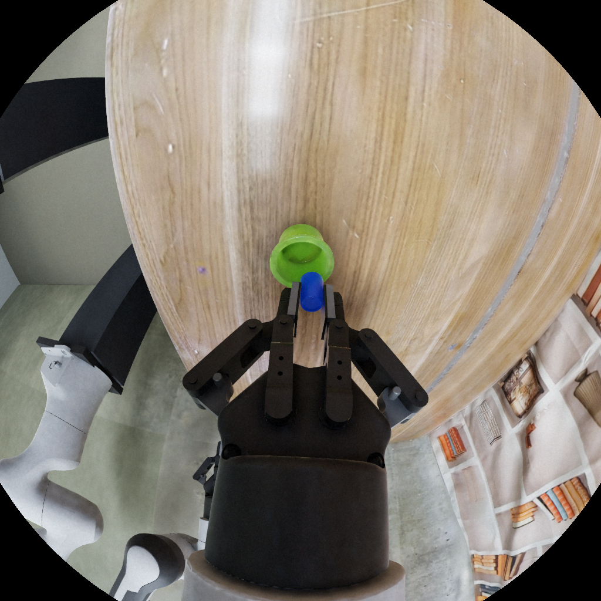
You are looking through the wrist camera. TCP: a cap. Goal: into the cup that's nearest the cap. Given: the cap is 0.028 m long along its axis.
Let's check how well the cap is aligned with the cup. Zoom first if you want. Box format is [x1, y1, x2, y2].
[250, 200, 380, 330]
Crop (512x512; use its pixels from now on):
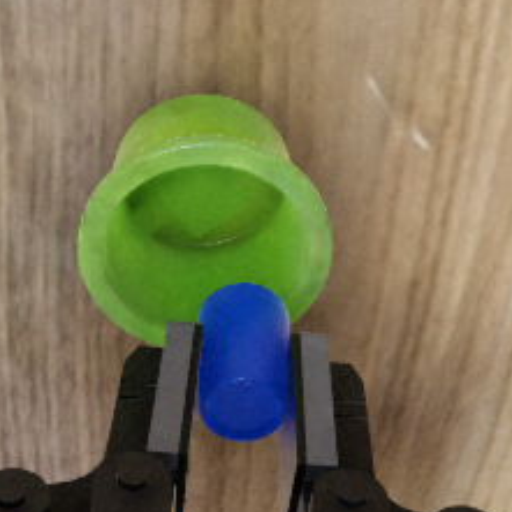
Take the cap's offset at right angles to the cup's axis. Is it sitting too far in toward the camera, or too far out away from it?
Too far out away from it
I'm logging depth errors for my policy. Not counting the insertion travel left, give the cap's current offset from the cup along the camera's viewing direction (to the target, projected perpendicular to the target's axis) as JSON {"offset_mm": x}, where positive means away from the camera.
{"offset_mm": 11.5}
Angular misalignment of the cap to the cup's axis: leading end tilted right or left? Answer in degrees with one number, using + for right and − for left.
3
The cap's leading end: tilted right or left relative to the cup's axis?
Right
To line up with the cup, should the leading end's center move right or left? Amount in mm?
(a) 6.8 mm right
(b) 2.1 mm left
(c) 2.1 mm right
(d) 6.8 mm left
d
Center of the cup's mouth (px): [205, 256]
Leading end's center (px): [243, 319]
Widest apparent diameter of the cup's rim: 207 px
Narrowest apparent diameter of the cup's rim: 170 px
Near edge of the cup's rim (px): [198, 166]
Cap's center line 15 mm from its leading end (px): [243, 366]
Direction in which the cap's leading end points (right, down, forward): [0.04, -0.66, 0.75]
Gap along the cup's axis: 6.6 mm
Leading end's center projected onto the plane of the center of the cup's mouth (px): [241, 299]
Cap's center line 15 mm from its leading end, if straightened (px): [247, 367]
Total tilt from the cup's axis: 3°
